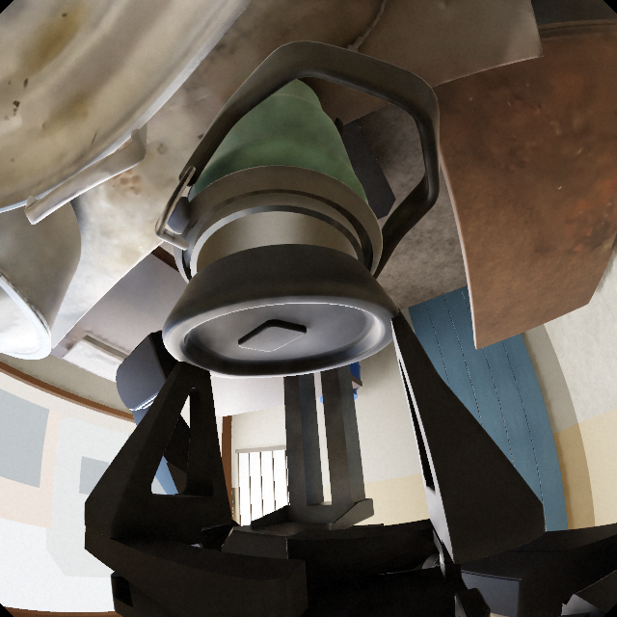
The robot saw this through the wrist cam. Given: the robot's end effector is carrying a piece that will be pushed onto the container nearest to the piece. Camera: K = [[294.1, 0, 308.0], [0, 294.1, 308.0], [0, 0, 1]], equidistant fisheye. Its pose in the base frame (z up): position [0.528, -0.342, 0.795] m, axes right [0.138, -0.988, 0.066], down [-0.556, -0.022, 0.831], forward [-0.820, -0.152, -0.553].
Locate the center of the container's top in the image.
(277, 277)
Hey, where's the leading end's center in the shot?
(276, 304)
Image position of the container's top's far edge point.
(277, 322)
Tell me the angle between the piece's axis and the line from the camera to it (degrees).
63.0°
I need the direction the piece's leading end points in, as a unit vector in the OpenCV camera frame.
[-0.11, -0.89, 0.43]
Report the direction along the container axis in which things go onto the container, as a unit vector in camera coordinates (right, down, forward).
[-0.07, -0.83, 0.55]
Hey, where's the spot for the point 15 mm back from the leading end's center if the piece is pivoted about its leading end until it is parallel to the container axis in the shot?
(277, 338)
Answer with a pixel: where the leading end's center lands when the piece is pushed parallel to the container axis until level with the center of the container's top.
(276, 288)
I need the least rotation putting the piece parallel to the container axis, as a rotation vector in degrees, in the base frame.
[-4, 7, 0]
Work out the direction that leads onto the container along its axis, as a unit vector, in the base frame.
[0.00, 0.00, -1.00]
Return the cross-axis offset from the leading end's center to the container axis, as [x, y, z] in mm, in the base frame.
[7.0, 0.1, 0.0]
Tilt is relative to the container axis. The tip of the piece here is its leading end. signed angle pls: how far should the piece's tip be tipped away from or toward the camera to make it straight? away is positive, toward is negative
+7.5°
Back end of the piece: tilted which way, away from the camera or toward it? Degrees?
Away from the camera, 7.5°
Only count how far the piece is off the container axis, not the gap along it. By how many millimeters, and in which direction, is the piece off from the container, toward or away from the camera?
7 mm away from the camera
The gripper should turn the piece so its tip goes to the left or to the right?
So the tip goes to the right.
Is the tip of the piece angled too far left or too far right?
Too far left
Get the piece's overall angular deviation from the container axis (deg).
8.2°
